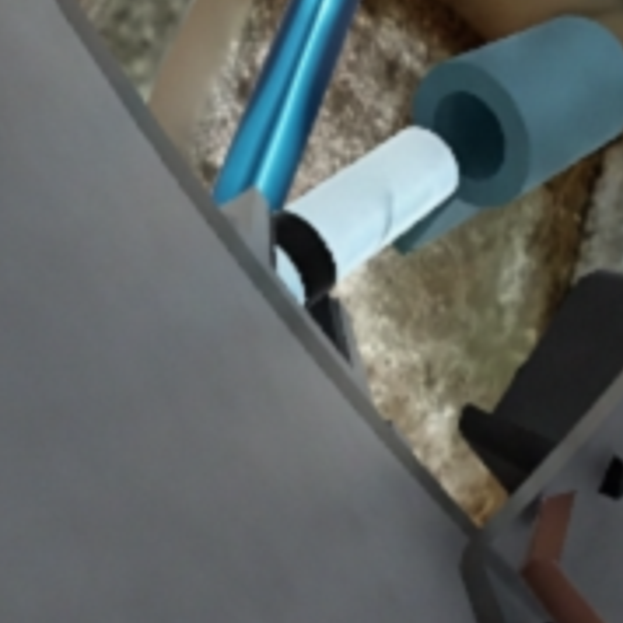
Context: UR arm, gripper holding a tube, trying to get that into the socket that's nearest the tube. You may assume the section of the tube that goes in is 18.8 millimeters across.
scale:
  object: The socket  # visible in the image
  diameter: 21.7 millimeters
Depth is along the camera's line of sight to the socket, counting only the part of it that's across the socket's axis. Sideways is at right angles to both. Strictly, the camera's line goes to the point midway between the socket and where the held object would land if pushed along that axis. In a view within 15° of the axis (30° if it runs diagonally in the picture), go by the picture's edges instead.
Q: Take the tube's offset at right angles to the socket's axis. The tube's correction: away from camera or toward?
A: Toward the camera.
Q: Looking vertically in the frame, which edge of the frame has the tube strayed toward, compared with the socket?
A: The bottom edge
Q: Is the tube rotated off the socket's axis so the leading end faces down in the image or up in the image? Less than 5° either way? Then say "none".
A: Up
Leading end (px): (426, 162)
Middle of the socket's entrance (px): (468, 136)
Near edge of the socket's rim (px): (499, 120)
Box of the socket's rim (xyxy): [433, 90, 505, 180]
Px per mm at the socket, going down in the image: 4.3
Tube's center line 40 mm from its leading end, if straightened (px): (294, 225)
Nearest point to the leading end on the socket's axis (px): (455, 142)
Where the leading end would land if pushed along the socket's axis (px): (439, 156)
